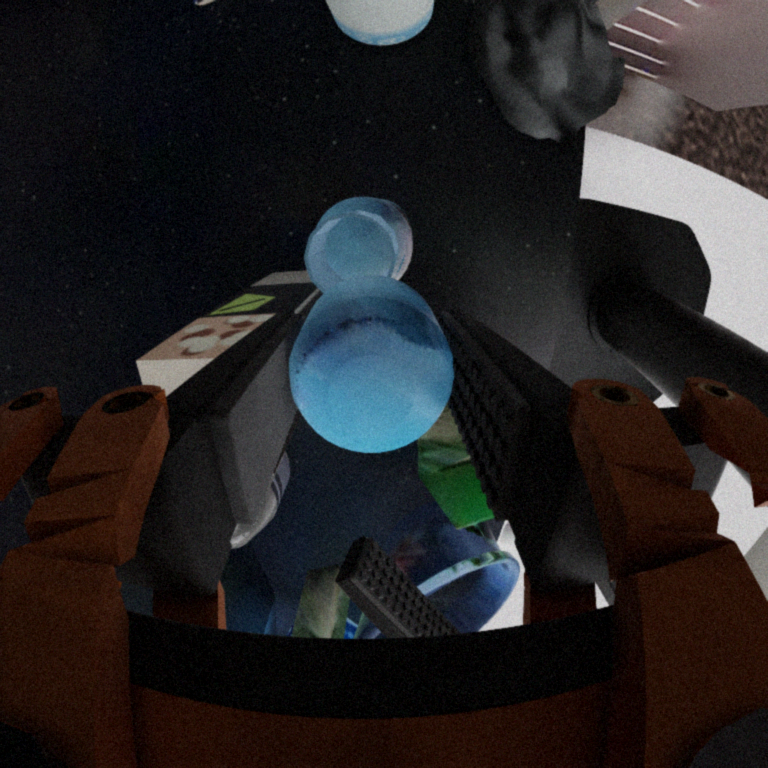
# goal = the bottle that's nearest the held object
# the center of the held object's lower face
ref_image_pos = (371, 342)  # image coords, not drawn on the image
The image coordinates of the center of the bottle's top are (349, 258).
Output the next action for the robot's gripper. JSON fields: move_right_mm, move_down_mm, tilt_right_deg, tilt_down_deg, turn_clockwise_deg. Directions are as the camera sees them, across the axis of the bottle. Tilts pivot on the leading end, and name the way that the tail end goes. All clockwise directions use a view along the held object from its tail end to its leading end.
{"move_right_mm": -10.6, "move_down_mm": -19.3, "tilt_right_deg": -5, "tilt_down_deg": 0, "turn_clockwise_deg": 0}
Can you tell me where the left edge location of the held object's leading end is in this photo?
(303, 343)
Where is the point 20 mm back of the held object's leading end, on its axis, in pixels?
(371, 370)
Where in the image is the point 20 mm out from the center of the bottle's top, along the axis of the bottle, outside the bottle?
(339, 267)
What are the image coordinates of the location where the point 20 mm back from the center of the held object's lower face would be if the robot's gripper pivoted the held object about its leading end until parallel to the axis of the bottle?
(363, 371)
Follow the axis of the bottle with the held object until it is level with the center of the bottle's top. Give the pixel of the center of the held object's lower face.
(379, 310)
